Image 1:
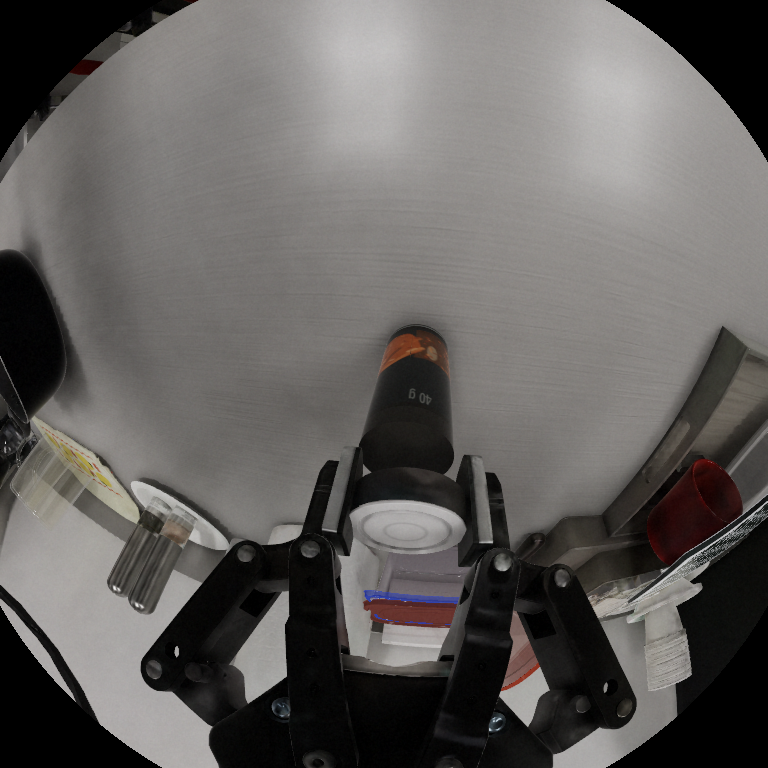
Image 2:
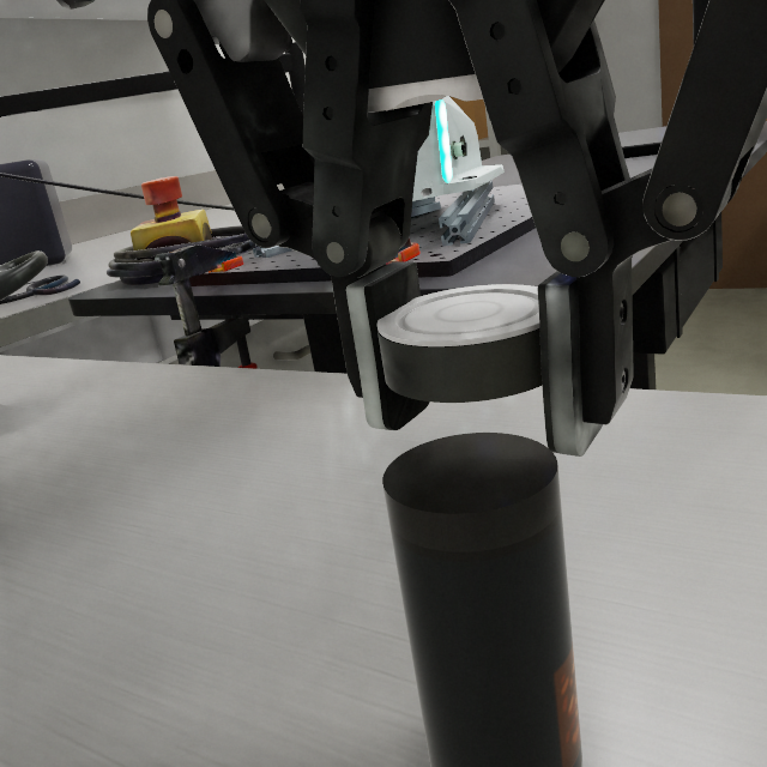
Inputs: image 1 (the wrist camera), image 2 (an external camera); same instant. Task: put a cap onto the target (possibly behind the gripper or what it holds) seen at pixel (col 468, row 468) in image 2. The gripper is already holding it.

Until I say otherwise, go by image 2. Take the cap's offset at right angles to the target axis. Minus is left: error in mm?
4 mm
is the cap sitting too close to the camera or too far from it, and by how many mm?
too far from the camera, 2 mm
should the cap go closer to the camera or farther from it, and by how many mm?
closer to the camera, 2 mm
